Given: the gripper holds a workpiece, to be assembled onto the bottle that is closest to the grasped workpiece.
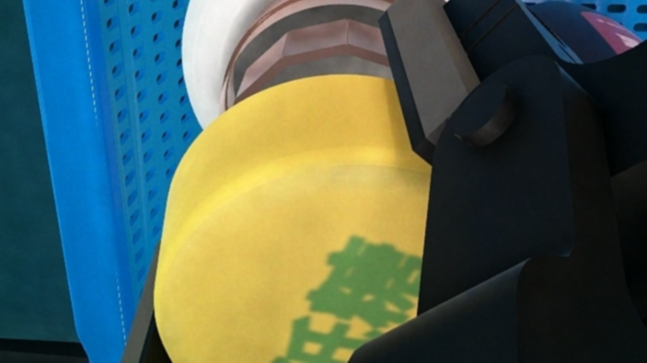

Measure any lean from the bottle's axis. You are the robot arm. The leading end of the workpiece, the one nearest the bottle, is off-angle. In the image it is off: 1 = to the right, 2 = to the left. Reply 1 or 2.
2
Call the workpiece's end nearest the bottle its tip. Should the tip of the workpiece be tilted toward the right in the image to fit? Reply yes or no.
yes
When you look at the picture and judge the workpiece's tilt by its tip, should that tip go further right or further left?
The tip should go further right.
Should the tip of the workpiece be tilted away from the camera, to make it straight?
Yes
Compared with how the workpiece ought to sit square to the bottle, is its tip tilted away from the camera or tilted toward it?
Toward it
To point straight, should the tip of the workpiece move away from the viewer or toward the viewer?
away
